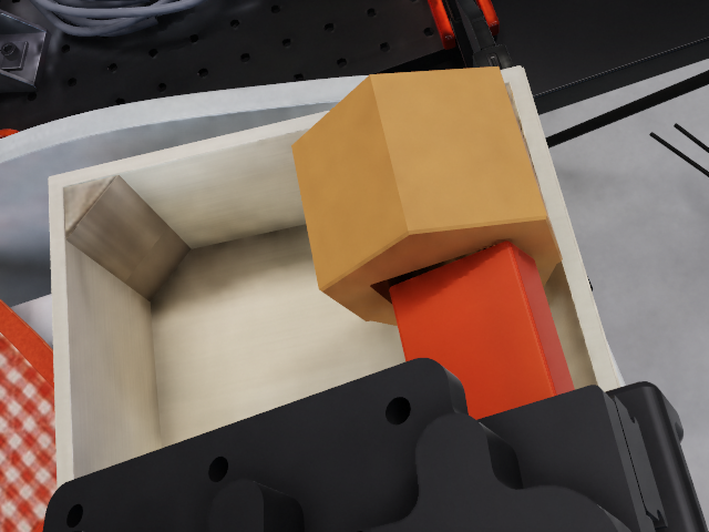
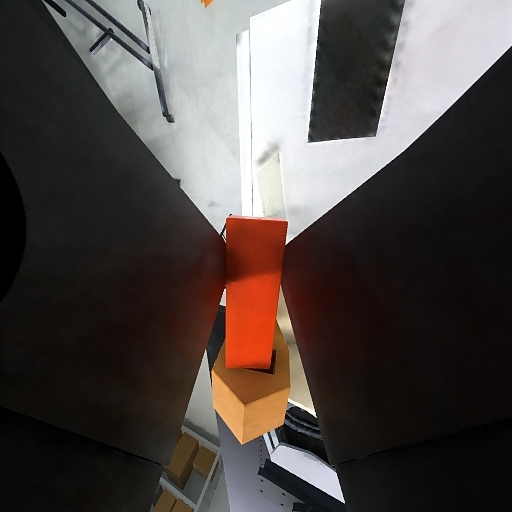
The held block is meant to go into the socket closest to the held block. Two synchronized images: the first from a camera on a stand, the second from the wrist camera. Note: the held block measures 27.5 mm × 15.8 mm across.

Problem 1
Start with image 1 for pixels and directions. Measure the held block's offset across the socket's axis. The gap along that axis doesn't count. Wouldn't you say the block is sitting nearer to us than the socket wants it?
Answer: Yes
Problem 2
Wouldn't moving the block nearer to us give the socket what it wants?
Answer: No
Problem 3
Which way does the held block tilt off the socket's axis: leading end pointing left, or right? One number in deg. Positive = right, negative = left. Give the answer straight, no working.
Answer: -0.2
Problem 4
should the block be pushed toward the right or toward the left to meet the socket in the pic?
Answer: toward the left
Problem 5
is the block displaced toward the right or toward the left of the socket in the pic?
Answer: toward the right
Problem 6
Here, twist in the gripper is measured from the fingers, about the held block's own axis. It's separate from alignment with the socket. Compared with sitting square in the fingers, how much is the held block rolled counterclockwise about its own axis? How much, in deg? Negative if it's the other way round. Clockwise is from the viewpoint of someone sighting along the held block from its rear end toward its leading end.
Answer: +0.3
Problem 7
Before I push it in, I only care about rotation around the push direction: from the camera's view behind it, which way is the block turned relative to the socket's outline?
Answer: Counterclockwise
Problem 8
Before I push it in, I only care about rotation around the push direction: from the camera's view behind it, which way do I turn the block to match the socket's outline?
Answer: Clockwise
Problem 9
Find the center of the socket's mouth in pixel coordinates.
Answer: [445, 276]
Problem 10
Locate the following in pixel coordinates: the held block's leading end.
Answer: [461, 271]
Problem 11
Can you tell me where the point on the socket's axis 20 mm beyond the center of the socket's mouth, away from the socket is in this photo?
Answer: [469, 366]
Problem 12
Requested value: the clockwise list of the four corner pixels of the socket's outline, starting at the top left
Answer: [368, 285], [505, 241], [519, 267], [394, 306]
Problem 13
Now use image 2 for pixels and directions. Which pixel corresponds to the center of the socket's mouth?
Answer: [253, 357]
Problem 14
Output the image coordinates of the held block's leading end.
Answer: [248, 356]
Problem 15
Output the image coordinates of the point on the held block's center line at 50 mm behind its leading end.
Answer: [252, 291]
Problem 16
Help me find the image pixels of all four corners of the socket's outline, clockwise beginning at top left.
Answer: [236, 342], [276, 349], [274, 375], [228, 365]
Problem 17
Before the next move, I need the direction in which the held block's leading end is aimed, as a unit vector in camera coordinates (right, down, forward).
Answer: [-0.06, 0.95, 0.32]
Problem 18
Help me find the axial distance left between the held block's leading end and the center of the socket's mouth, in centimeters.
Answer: 0.06 cm
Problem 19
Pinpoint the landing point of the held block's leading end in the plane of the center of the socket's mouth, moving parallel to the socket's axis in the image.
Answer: [248, 357]
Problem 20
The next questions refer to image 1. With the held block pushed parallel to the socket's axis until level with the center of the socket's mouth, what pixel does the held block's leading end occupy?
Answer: [460, 269]
